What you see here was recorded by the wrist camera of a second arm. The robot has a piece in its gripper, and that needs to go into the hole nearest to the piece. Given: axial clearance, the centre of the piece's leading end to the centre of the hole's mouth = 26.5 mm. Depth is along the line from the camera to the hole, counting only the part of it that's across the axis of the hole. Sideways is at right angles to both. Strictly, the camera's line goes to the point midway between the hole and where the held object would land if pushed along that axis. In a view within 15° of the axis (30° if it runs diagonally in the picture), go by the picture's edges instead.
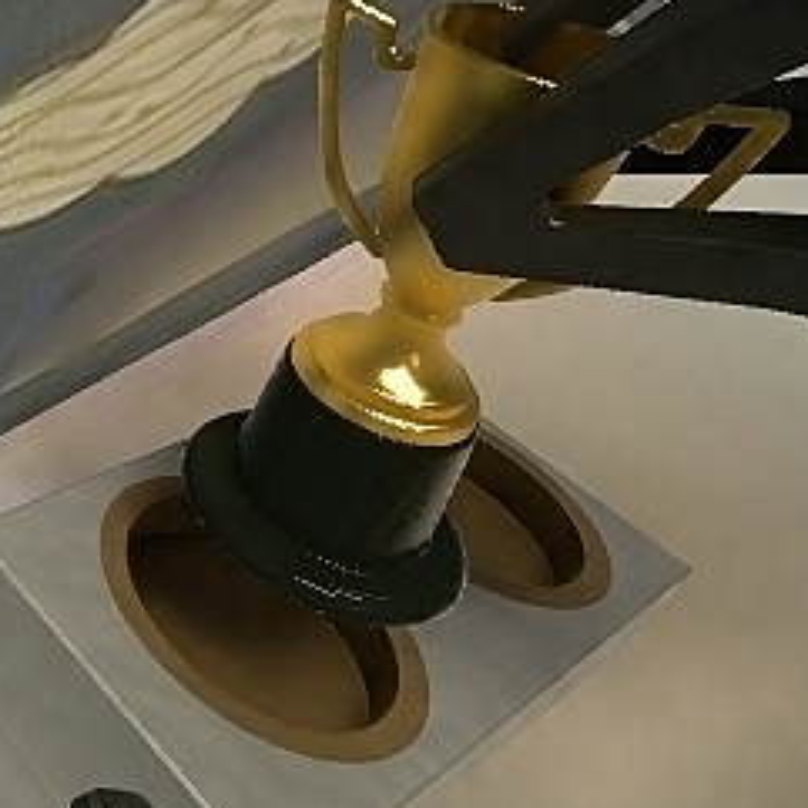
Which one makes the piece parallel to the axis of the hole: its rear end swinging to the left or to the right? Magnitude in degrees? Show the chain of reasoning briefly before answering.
Leading end at (317, 511)
50 mm back along its center line: (424, 295)
If it were straight, that would be at (457, 301)
The difference has a component of 31.0 px to the left
At about 7.25 px/mm, that's 31.0 / 7.25 = 4.3 mm
Its rear end leans asin(4.3 / 50) = 5° that way, so its leading end points to the right
Final answer: Right, 5°
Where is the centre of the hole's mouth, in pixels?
(258, 602)
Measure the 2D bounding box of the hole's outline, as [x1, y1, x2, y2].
[126, 496, 398, 732]
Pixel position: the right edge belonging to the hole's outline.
(394, 702)
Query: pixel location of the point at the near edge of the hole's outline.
(207, 679)
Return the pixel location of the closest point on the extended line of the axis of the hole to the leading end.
(320, 509)
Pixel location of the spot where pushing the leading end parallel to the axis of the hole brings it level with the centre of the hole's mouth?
(255, 605)
